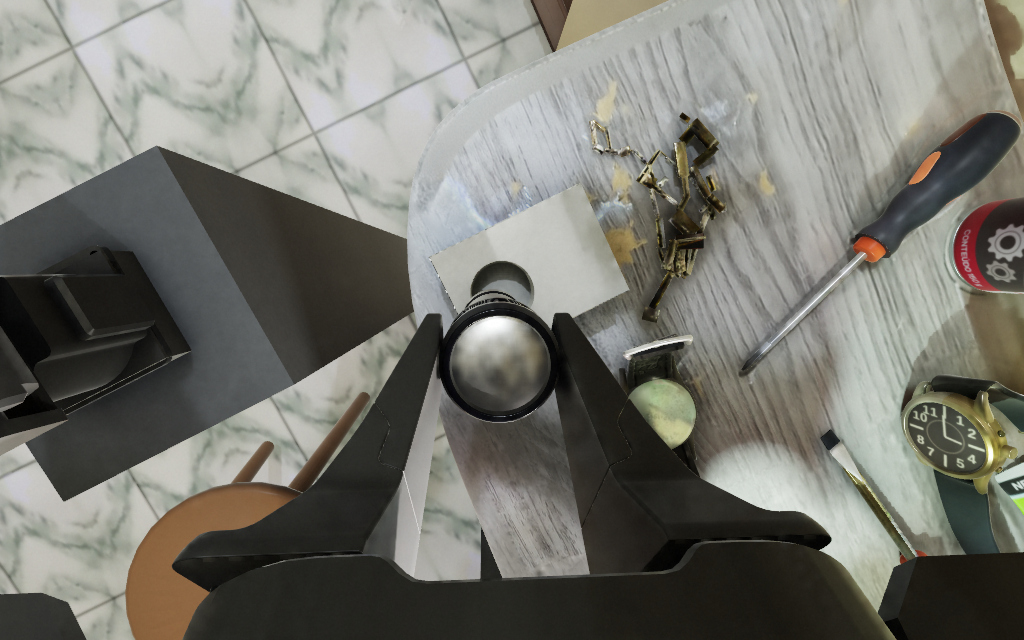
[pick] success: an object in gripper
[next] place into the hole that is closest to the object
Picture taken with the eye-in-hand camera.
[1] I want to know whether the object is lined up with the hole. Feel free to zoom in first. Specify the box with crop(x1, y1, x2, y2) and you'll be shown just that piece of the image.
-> crop(390, 230, 570, 410)
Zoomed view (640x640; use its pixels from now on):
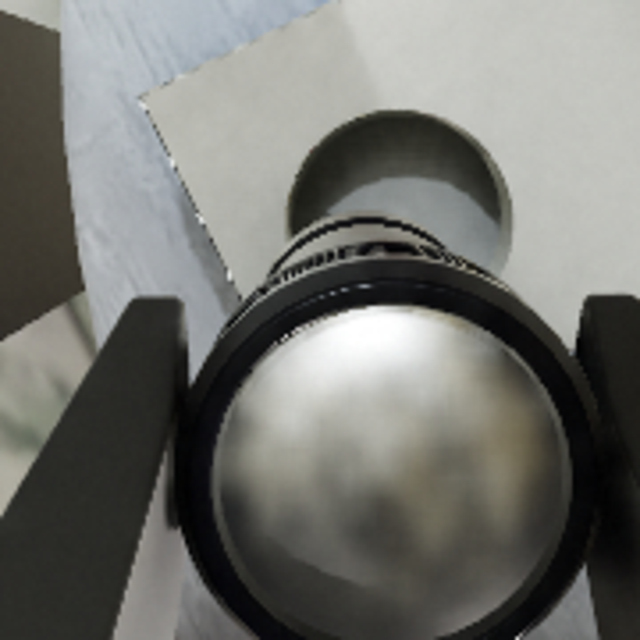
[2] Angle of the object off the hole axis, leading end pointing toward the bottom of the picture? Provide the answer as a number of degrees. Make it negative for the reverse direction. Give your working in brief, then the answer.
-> Leading end at (365, 317)
50 mm back along its center line: (374, 373)
If it were straight, that would be at (373, 367)
The difference has a component of 5.5 px toward the bottom of the picture
At about 9.86 px/mm, that's 5.5 / 9.86 = 0.6 mm
Its back end leans asin(0.6 / 50) = 1° that way, so its leading end points toward the top of the picture
Answer: -1
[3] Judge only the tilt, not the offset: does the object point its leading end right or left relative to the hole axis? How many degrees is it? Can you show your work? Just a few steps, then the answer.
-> Leading end at (365, 317)
50 mm back along its center line: (374, 373)
If it were straight, that would be at (373, 367)
The difference has a component of 1.3 px right
At about 9.95 px/mm, that's 1.3 / 9.95 = 0.1 mm
Its back end leans asin(0.1 / 50) = 0° that way
Answer: 0 degrees
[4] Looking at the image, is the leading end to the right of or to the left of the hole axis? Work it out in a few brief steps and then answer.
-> Leading end at (365, 317), hole at (399, 224)
Gap along the axis ≈ 2.9 mm
Pushed straight in, it lands at (365, 315)
Its miss has a component of 34.3 px left
Scale that way ≈ 7.71 px/mm
Offset = 34.3 / 7.71 = 4.4 mm
Answer: left
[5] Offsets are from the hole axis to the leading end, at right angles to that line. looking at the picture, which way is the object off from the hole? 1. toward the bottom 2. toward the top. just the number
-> 1
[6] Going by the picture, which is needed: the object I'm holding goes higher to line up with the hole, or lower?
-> higher
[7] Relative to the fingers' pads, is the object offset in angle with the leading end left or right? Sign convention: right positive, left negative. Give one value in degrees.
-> 1
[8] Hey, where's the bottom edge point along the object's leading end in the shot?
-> (366, 424)
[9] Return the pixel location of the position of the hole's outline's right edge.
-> (513, 223)
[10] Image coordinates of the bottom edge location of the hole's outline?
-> (399, 338)
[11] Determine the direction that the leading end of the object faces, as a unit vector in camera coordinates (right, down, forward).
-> [-0.06, -0.11, 0.99]
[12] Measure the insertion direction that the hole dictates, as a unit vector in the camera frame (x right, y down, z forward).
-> [-0.05, -0.10, 0.99]
